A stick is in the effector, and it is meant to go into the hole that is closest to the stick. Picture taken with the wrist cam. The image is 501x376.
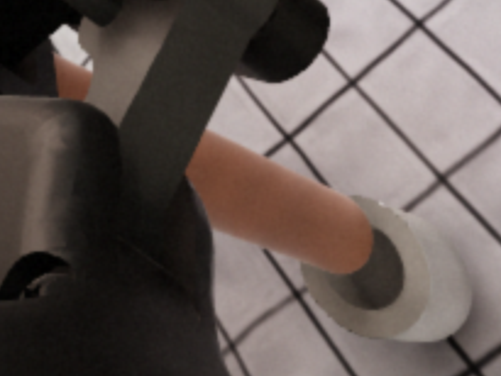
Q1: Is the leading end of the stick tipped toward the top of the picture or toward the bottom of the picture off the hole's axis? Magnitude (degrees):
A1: Down, 4°

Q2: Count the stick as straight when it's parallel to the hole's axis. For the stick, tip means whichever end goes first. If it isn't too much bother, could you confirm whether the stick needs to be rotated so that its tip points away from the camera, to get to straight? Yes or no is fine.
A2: Yes

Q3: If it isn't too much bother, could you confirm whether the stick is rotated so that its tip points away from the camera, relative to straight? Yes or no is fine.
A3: No

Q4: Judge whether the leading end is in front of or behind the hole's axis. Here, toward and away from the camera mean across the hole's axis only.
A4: Behind

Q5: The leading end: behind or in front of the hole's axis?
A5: Behind
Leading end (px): (336, 233)
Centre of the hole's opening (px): (360, 263)
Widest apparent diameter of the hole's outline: 97 px
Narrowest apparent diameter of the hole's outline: 76 px
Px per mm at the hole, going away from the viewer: 3.2
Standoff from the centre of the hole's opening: 2.8 mm
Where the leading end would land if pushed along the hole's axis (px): (339, 233)
